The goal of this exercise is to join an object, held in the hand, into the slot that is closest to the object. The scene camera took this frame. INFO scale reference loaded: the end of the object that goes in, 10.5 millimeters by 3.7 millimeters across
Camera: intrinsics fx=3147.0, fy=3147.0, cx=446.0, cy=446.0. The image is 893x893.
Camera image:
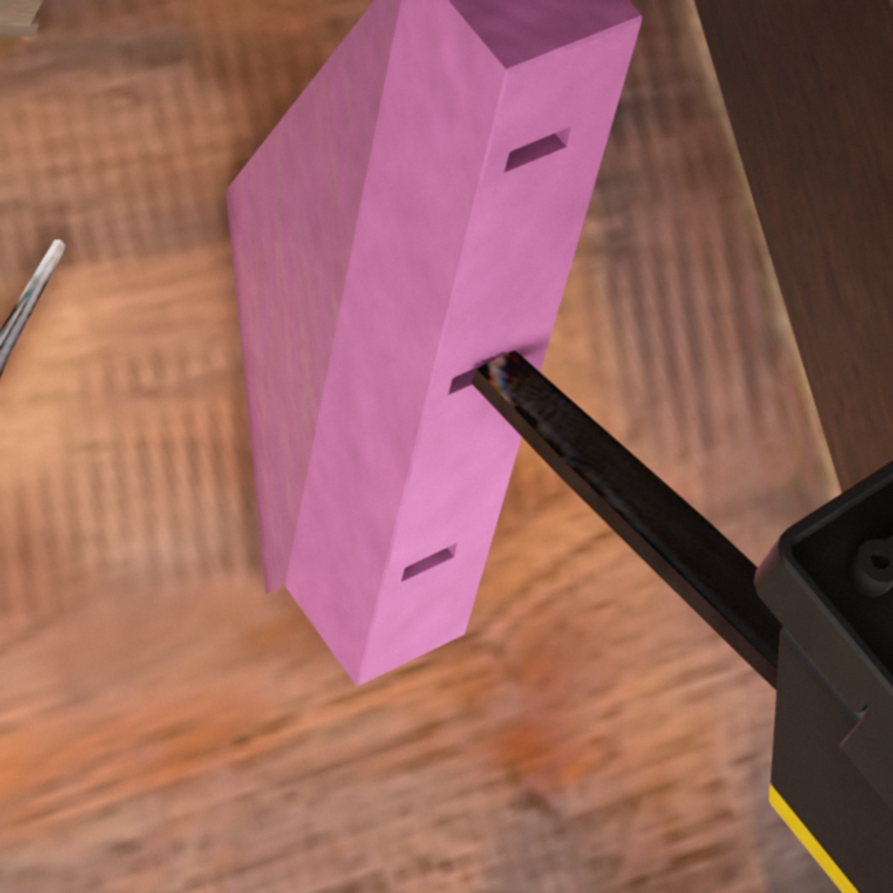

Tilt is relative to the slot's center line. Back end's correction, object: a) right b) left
b
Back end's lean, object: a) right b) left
a
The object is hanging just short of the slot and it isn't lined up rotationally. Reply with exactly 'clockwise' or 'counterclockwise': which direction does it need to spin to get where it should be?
counterclockwise
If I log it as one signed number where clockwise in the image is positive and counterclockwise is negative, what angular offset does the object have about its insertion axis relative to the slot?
8°
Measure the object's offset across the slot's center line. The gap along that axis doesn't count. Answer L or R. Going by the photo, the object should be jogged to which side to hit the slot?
L
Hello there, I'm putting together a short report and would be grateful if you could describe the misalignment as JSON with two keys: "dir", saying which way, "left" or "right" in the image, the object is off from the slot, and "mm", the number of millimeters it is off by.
{"dir": "right", "mm": 2.5}
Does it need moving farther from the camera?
Yes.
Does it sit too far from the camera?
No.
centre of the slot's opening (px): (479, 373)
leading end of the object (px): (493, 366)
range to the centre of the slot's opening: 51.5 cm
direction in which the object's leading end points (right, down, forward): [-0.66, -0.65, 0.38]
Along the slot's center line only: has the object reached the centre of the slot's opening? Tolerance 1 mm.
yes
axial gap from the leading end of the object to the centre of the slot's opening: 0.8 mm
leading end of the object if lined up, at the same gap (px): (481, 377)
